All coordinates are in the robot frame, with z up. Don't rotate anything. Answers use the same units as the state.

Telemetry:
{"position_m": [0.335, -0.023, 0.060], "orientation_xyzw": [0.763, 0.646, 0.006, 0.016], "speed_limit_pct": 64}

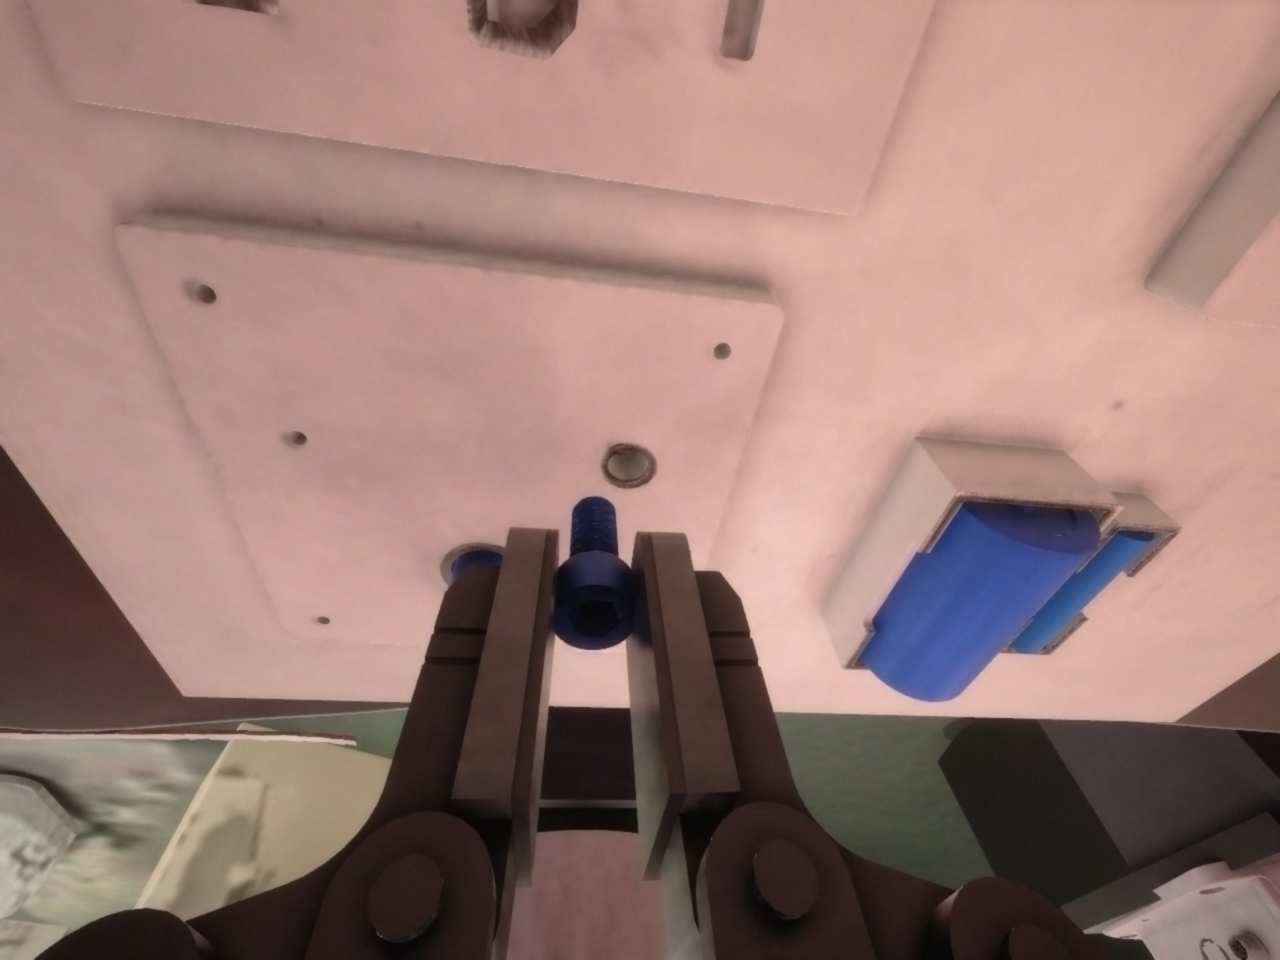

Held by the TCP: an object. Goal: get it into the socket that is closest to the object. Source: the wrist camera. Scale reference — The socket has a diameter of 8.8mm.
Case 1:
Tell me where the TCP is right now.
[0.335, -0.023, 0.060]
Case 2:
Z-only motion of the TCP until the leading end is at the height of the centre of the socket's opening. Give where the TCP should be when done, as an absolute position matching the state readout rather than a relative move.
[0.335, -0.023, 0.041]
